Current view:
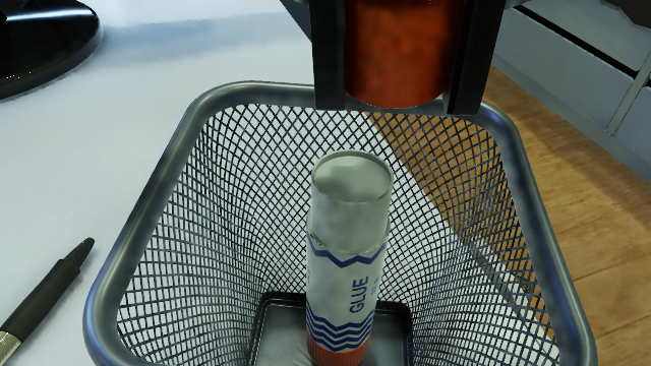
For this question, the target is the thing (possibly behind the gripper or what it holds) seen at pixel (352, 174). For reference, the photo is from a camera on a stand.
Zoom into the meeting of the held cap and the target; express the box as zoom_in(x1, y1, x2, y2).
zoom_in(230, 0, 530, 300)
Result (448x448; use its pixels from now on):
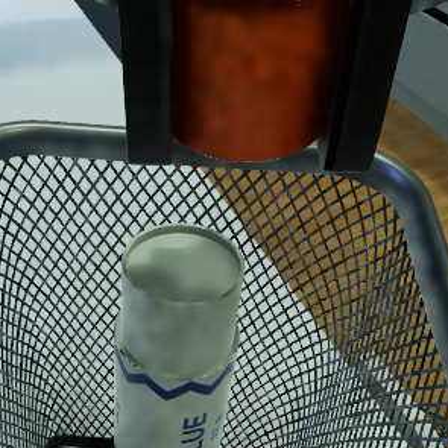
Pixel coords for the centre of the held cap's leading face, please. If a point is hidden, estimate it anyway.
(243, 111)
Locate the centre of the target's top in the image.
(183, 261)
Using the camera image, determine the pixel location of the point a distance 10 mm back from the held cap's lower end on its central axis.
(248, 57)
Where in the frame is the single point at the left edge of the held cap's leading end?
(163, 107)
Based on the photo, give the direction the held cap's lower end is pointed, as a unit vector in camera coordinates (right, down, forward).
[0.05, 0.67, 0.74]
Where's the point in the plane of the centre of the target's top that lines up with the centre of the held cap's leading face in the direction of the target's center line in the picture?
(223, 243)
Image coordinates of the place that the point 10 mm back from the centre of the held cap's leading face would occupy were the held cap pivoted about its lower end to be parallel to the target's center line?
(252, 54)
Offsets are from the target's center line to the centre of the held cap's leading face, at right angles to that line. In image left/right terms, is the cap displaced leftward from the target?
No
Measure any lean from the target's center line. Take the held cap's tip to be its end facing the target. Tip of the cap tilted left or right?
Right
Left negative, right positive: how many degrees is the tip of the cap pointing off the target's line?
4°
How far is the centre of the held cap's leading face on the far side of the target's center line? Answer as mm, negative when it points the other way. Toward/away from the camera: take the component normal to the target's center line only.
+6.7
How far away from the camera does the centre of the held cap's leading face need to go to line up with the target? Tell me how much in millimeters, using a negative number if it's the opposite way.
-6.7
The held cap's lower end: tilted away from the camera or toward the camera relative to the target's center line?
away
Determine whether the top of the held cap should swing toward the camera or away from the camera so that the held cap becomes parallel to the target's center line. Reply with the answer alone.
away
